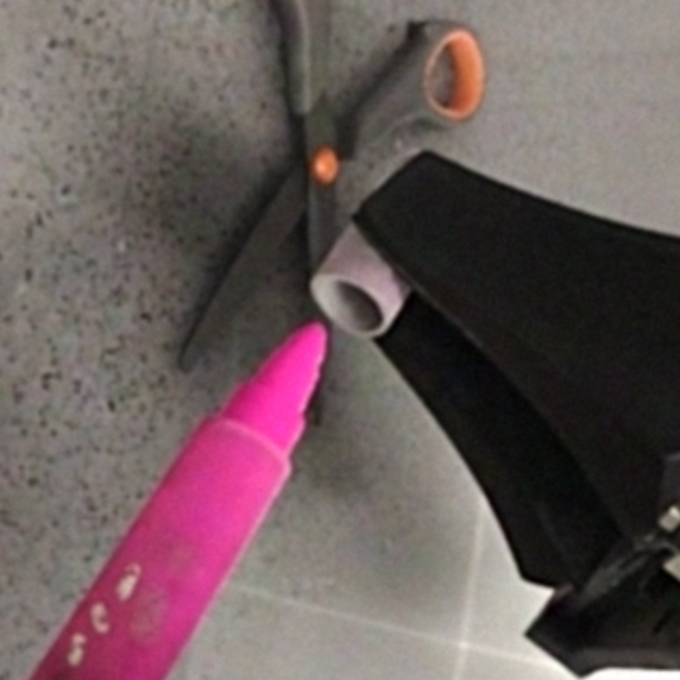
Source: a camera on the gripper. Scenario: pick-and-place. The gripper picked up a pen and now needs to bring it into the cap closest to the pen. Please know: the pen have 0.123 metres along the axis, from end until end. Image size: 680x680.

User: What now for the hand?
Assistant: Swing the pen's tail end 2° left, pivoting on its leading end. Shift the pen 3 mm right and 6 mm away from the camera. Then push it straight in.
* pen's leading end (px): (318, 326)
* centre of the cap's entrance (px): (350, 305)
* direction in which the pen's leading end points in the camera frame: [0.47, -0.68, 0.57]
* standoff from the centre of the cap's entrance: 11 mm
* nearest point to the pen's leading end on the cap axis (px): (320, 351)
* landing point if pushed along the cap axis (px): (349, 280)
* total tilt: 3°
